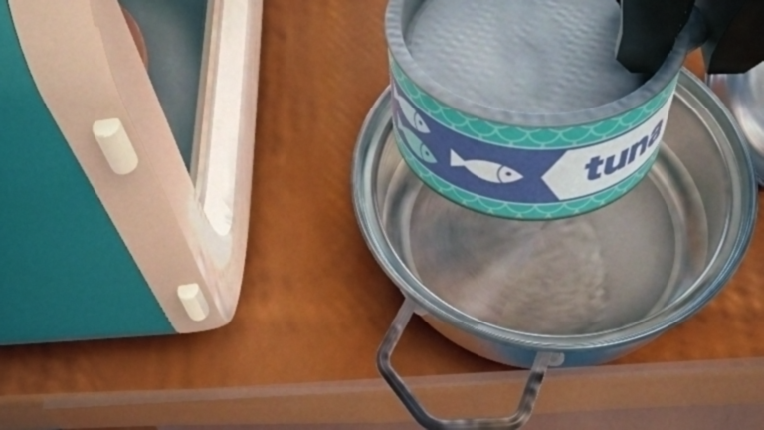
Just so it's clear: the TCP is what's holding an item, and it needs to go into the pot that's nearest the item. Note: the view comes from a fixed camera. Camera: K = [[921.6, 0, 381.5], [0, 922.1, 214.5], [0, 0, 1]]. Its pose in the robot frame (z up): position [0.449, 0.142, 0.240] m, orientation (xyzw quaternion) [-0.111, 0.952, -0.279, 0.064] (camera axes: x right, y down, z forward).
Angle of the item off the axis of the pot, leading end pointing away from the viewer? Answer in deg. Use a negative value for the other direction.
-6
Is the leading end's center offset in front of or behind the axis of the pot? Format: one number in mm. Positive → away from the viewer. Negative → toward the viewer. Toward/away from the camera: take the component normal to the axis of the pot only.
3.4
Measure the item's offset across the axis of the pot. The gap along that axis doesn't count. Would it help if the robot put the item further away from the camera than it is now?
No
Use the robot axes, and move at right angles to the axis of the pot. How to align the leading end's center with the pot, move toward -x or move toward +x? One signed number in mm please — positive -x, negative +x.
7.8
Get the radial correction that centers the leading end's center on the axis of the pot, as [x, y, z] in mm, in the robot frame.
[-7.8, 3.0, 0.0]
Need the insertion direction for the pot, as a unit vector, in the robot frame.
[0.00, 0.00, -1.00]
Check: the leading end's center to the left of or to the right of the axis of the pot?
left
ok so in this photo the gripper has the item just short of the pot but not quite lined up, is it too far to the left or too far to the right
too far to the left
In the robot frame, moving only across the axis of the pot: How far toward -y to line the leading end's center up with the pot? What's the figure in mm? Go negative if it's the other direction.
-3.0
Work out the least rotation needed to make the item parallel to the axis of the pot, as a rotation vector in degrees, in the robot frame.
[-5, -1, 0]
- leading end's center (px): (525, 120)
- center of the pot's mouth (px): (549, 167)
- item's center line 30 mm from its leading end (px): (534, 23)
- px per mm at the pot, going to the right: 4.0
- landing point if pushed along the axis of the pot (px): (521, 153)
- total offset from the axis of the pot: 8.3 mm
